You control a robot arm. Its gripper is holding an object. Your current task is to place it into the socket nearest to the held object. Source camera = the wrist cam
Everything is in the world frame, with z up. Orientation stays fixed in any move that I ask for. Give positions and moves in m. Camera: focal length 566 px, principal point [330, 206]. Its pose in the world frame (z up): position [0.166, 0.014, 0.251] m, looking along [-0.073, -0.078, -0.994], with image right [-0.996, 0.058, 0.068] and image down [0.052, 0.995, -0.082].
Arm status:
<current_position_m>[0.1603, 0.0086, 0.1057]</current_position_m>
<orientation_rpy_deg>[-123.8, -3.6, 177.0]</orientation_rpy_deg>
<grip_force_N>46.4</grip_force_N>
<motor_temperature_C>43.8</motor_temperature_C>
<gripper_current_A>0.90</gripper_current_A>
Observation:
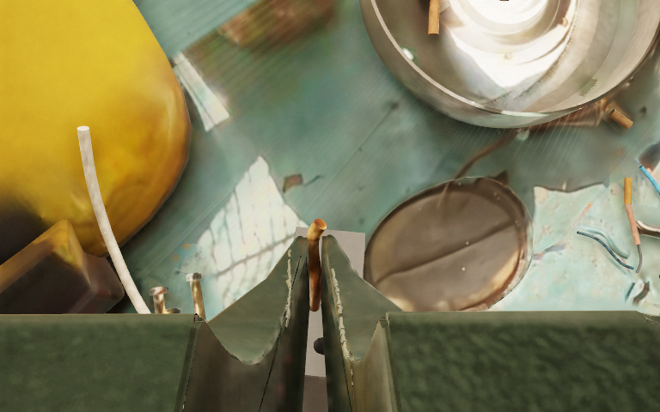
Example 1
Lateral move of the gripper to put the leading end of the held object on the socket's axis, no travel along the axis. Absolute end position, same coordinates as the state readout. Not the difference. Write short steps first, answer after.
Now at [0.1603, 0.0086, 0.1057]
Move by [-0.0042, -0.0017, -0.0018]
x: 0.1603 - 0.0042 = 0.1561
y: 0.0086 - 0.0017 = 0.0069
z: 0.1057 - 0.0018 = 0.1039
So: [0.1561, 0.0069, 0.1039]
